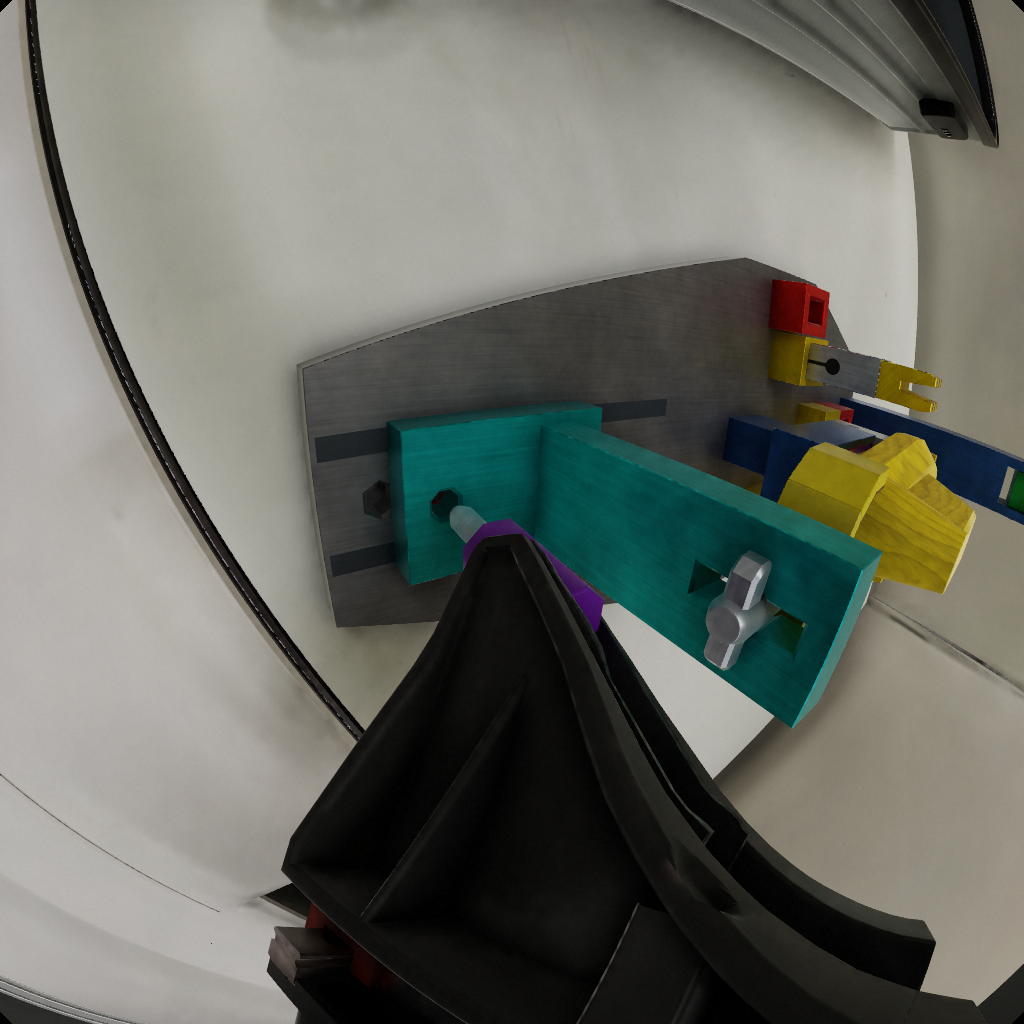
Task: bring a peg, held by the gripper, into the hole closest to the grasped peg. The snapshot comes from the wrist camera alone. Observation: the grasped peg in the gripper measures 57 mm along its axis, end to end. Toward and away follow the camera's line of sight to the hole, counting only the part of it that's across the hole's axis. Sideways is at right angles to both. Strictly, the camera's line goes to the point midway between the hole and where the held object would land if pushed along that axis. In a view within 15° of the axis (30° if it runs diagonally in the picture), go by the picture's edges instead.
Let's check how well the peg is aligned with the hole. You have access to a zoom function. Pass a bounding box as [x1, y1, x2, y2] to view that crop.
[380, 460, 510, 590]
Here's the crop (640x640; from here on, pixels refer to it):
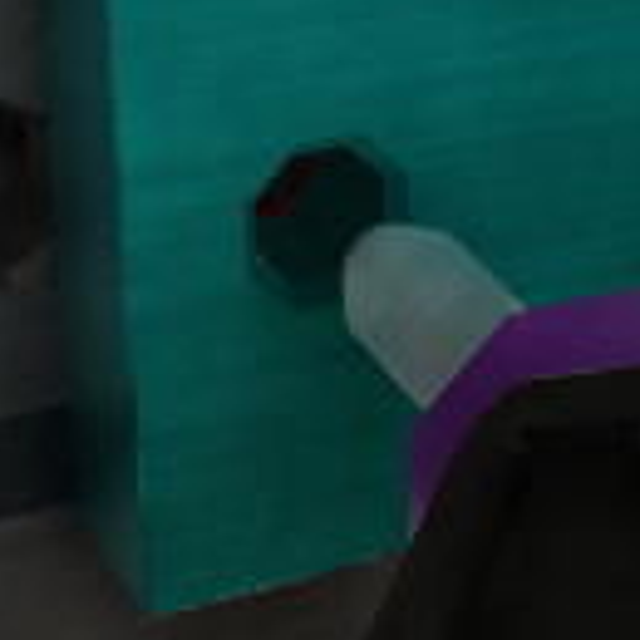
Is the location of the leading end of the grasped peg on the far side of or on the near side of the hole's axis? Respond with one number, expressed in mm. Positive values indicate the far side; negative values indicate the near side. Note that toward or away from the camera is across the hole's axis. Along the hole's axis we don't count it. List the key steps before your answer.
Leading end at [380, 262], hole at [328, 222]
Gap along the axis ≈ 12.3 mm
Pushed straight in, it lands at [296, 191]
Its miss has a component of 43.7 px to the near side
Scale that way ≈ 13.25 px/mm
Offset = 43.7 / 13.25 = 3.3 mm
Answer: -3.3
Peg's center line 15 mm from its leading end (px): [492, 377]
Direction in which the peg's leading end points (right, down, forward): [-0.49, -0.41, 0.77]
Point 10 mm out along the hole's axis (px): [396, 280]
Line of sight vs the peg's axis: 35 degrees
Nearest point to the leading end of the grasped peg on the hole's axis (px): [413, 294]
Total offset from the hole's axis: 3.3 mm
